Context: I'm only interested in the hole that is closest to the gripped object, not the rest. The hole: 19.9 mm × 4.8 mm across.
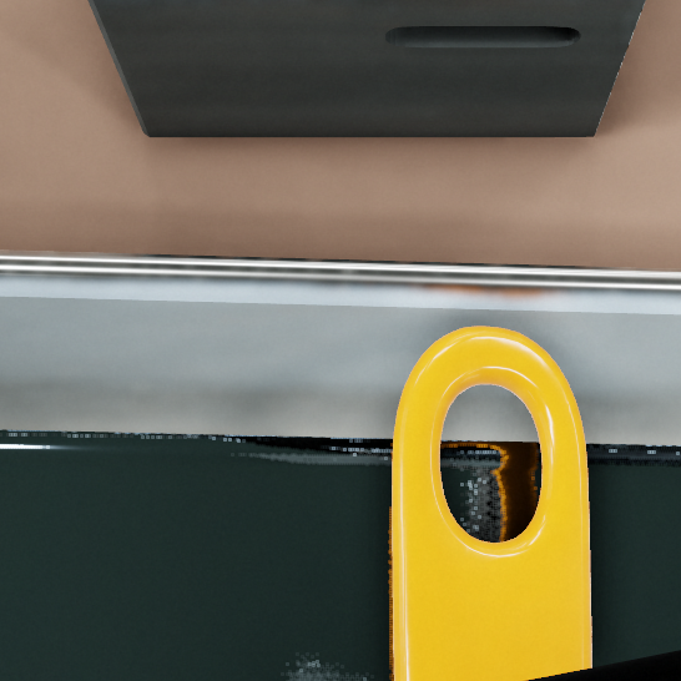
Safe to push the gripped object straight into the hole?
No. Twist the gripped object 17 deg counterclockwise, as seen from its back end. Shift the gripped object 0.8 mm away from the camera. Then push it straight in.
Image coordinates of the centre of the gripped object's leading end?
(489, 327)
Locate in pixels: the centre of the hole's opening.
(482, 37)
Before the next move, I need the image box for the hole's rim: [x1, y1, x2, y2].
[384, 26, 580, 47]
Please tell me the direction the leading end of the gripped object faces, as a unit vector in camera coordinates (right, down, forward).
[0.00, -0.96, 0.29]
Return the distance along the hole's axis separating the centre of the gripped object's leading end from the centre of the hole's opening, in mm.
30.6
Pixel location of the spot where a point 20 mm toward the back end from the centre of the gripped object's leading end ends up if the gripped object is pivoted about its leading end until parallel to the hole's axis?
(495, 540)
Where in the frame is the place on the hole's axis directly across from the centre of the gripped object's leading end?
(490, 329)
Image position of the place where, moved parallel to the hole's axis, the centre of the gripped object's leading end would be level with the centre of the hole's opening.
(482, 33)
